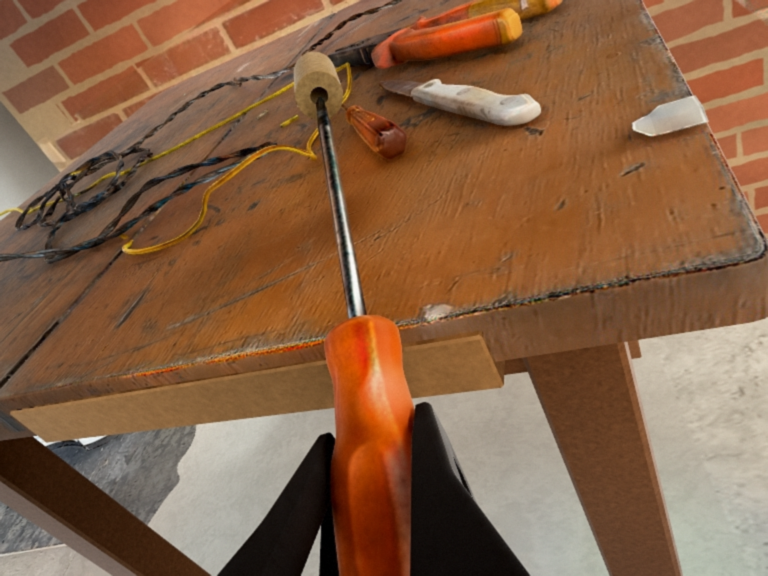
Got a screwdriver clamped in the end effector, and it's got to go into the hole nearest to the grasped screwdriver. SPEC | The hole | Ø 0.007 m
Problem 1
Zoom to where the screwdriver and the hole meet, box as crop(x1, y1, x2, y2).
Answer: crop(280, 70, 380, 170)
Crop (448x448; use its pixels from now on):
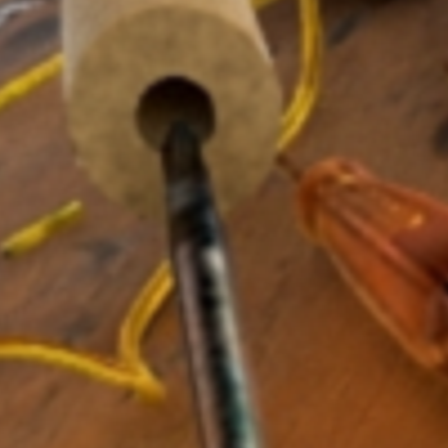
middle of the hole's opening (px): (176, 117)
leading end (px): (178, 123)
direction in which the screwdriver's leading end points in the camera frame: [-0.17, -0.81, 0.56]
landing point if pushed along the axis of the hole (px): (177, 119)

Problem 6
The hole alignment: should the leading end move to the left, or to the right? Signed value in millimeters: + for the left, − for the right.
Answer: 0.2

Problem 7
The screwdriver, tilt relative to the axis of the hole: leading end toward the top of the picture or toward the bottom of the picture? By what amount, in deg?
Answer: up, 22.2 degrees

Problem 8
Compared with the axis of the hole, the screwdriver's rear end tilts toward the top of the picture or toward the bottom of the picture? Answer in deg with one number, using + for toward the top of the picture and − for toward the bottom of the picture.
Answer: -22.2
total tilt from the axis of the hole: 22.4 degrees
